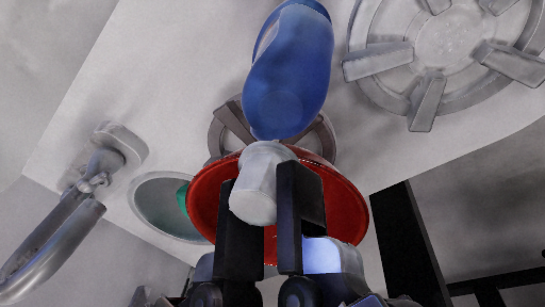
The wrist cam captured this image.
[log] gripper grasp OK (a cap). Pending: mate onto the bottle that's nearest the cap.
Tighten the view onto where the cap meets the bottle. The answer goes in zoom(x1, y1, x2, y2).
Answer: zoom(180, 50, 380, 250)
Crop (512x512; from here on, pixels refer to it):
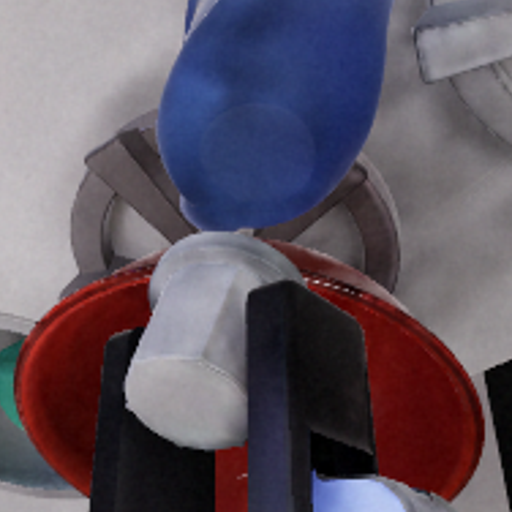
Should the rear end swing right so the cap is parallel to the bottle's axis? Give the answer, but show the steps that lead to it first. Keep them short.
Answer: Leading end at (232, 295)
20 mm back along its center line: (196, 386)
If it were straight, that would be at (215, 392)
The difference has a component of 19.0 px left
At about 7.11 px/mm, that's 19.0 / 7.11 = 2.7 mm
Its rear end leans asin(2.7 / 20) = 8° that way, so its leading end points right
=> Yes
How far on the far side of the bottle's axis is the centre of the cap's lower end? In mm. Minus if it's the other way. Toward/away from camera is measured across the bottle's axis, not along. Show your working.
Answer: Leading end at (232, 295), bottle at (256, 158)
Gap along the axis ≈ 33.5 mm
Pushed straight on, it lands at (253, 180)
Its miss has a component of 21.9 px away from the camera
Scale that way ≈ 4.29 px/mm
Offset = 21.9 / 4.29 = 5.1 mm
=> +5.1
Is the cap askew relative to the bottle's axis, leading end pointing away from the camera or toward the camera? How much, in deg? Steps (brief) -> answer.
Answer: If it were straight, the cap would be seen about 44° from end-on
It's seen about 43° from end-on
Its rear end leans 44 - 43 = 1° toward the camera, so its leading end points away from the camera
=> 1° away
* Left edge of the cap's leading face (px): (156, 274)
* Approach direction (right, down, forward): [0.12, -0.65, 0.75]
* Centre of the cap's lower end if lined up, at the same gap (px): (234, 272)
